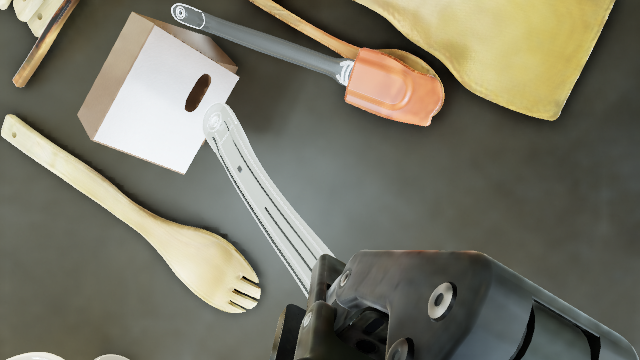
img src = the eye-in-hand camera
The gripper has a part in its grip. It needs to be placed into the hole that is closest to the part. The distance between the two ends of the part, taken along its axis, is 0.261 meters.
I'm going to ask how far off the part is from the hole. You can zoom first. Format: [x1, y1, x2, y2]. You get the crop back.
[100, 30, 280, 210]
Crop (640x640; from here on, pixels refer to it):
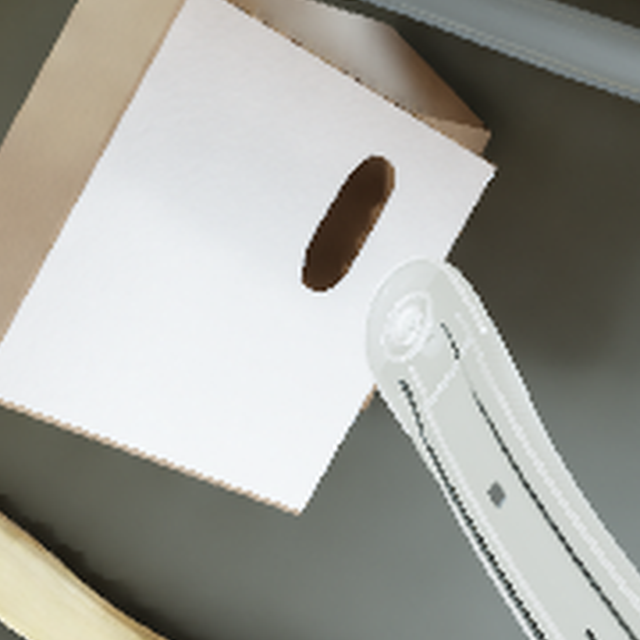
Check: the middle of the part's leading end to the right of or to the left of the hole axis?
right
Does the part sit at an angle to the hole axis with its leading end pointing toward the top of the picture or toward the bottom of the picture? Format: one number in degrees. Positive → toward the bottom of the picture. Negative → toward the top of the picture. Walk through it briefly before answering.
Leading end at (389, 285)
50 mm back along its center line: (494, 447)
If it were straight, that would be at (520, 387)
The difference has a component of 55.2 px toward the bottom of the picture
At about 6.15 px/mm, that's 55.2 / 6.15 = 9.0 mm
Its tail end leans asin(9.0 / 50) = 10° that way, so its leading end points toward the top of the picture
Answer: -10
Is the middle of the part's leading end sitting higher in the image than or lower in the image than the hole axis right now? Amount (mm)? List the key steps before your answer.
Leading end at (389, 285), hole at (347, 224)
Gap along the axis ≈ 6.3 mm
Pushed straight in, it lands at (375, 274)
Its miss has a component of 54.4 px toward the bottom of the picture
Scale that way ≈ 5.68 px/mm
Offset = 54.4 / 5.68 = 9.6 mm
Answer: lower, 9.6 mm
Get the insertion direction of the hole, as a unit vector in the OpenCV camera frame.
[-0.57, -0.42, 0.71]
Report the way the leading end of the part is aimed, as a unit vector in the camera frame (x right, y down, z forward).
[-0.48, -0.59, 0.65]
